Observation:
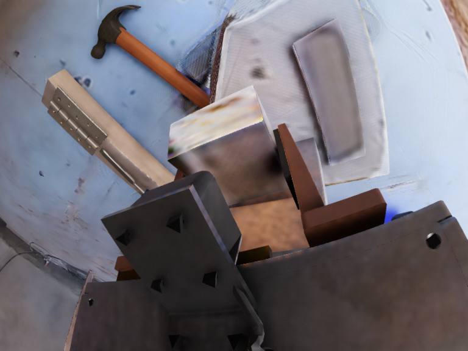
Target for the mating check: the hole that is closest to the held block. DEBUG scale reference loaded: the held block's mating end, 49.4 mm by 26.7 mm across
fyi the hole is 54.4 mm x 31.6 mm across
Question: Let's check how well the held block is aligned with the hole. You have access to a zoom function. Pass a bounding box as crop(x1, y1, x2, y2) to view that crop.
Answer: crop(180, 50, 380, 250)
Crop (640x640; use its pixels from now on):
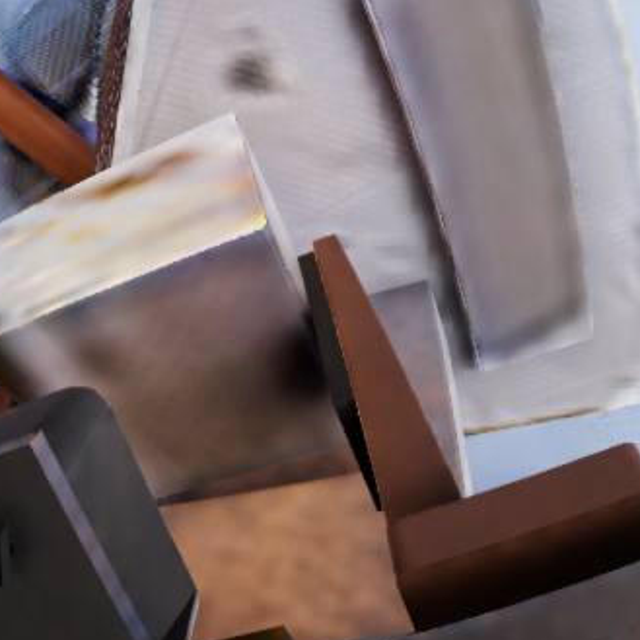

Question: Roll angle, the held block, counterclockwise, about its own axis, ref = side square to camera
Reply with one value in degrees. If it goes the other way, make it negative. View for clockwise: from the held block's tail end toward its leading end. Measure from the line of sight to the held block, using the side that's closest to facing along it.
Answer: -21.6

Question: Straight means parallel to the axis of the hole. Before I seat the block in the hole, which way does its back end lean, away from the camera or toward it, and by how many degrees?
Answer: Toward the camera, by 17.8 degrees.

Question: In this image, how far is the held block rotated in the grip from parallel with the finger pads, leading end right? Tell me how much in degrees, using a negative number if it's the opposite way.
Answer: -0.8

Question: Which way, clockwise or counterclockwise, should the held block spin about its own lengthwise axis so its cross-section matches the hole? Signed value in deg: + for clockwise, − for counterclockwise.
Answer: 8.7

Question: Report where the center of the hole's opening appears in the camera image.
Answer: [261, 438]

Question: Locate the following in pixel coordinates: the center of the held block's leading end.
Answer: [240, 426]

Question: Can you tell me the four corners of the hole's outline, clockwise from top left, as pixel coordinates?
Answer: [164, 415], [377, 362], [384, 467], [140, 514]

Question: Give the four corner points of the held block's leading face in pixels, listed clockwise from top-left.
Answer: [134, 410], [332, 342], [361, 445], [145, 511]

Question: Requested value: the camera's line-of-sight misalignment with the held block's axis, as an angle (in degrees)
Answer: 33.4 degrees

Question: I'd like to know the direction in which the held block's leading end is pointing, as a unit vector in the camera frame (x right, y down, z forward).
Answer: [0.40, 0.47, 0.79]

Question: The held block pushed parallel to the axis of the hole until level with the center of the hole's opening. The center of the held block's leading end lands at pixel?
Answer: [248, 440]

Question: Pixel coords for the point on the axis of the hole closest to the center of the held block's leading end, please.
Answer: [253, 424]
